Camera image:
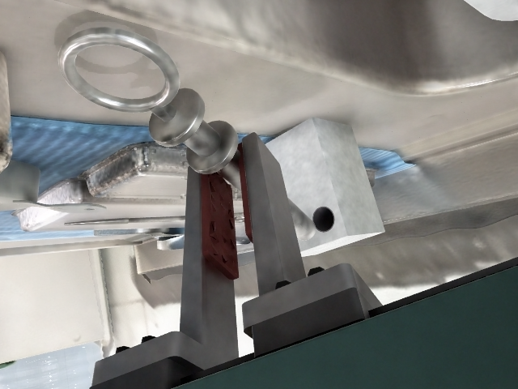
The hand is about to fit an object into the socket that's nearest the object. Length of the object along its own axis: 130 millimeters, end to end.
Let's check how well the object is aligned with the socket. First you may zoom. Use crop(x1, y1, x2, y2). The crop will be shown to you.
crop(270, 170, 380, 280)
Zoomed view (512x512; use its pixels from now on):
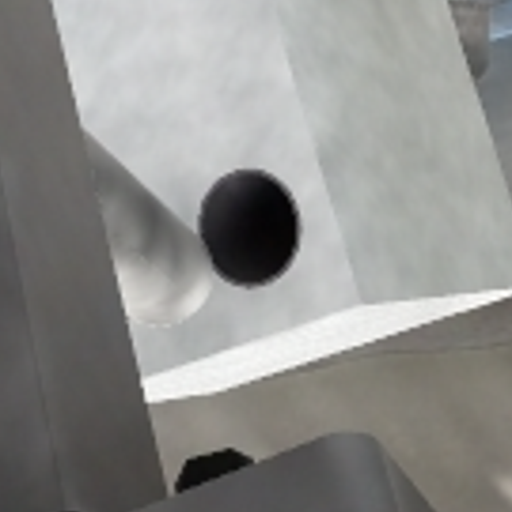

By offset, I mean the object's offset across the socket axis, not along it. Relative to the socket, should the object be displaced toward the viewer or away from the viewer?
Away from the viewer

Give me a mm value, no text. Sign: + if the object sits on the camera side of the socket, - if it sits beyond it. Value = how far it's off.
3.4

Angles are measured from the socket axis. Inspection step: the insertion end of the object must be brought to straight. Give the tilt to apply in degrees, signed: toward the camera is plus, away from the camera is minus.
13°

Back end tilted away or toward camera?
toward

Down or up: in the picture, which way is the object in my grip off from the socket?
down

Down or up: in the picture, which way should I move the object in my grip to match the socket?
up
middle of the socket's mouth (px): [248, 228]
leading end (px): [170, 282]
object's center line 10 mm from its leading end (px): [126, 244]
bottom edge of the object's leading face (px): [166, 331]
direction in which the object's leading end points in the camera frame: [0.48, 0.40, 0.78]
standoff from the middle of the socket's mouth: 18.6 mm
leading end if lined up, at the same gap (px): [137, 234]
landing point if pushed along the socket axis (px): [280, 272]
